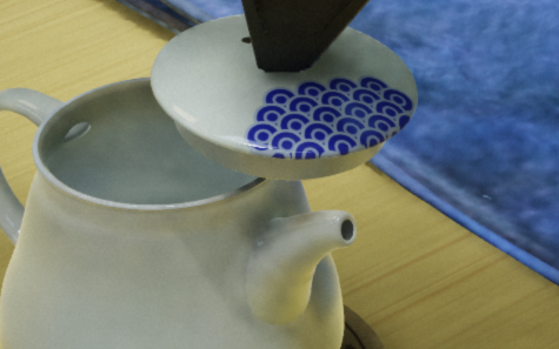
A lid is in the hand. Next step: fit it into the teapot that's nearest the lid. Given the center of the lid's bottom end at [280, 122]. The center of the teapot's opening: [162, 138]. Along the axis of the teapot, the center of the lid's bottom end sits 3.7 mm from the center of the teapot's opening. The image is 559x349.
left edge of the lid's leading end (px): [173, 117]
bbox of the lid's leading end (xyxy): [173, 65, 387, 182]
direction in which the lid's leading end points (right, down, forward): [-0.10, 0.84, 0.54]
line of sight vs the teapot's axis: 59°
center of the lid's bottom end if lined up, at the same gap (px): [161, 125]
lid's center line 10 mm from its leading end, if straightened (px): [280, 86]
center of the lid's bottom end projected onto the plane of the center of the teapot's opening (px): [281, 135]
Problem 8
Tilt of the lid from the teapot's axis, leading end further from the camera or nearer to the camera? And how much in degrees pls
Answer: 3° further
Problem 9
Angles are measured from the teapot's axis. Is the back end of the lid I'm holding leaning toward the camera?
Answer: Yes.
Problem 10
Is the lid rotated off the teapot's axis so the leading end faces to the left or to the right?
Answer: left
